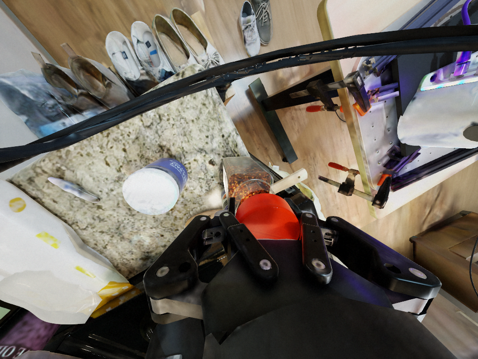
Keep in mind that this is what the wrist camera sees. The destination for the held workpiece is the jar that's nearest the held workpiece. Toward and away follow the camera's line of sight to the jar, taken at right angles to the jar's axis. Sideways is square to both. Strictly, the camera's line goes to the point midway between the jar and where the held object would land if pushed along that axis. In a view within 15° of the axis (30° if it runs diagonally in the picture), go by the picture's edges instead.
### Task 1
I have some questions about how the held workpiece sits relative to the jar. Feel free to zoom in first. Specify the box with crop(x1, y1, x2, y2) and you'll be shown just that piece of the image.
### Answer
crop(200, 170, 300, 270)
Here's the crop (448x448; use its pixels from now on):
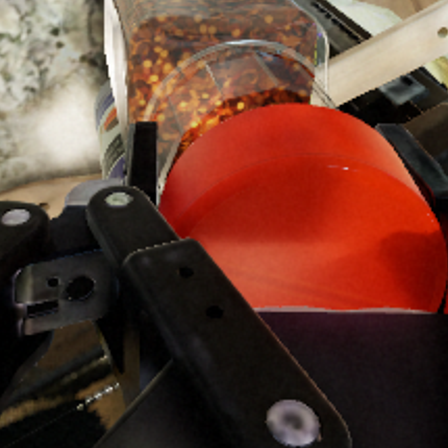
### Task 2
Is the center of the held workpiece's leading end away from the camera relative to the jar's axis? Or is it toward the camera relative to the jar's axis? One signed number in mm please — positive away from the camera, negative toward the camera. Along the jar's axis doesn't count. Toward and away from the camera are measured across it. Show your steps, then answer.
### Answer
Leading end at (283, 216), jar at (262, 177)
Gap along the axis ≈ 12.3 mm
Pushed straight on, it lands at (266, 185)
Its miss has a component of 8.5 px away from the camera
Scale that way ≈ 3.36 px/mm
Offset = 8.5 / 3.36 = 2.5 mm
Answer: 2.5
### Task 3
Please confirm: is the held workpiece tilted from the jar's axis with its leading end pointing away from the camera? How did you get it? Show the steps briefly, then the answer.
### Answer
Leading end at (283, 216)
20 mm back along its center line: (300, 281)
If it were straight, that would be at (318, 281)
The difference has a component of 6.7 px toward the camera
At about 3.81 px/mm, that's 6.7 / 3.81 = 1.8 mm
Its tail end leans asin(1.8 / 20) = 5° that way, so its leading end points away from the camera
Answer: Yes
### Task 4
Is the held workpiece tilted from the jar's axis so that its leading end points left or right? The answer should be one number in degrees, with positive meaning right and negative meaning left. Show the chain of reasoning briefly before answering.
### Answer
Leading end at (283, 216)
20 mm back along its center line: (300, 281)
If it were straight, that would be at (318, 281)
The difference has a component of 15.6 px left
At about 5.16 px/mm, that's 15.6 / 5.16 = 3.0 mm
Its tail end leans asin(3.0 / 20) = 9° that way, so its leading end points right
Answer: 9
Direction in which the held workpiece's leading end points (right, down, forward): [0.00, -0.36, 0.93]
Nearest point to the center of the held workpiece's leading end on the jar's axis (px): (279, 208)
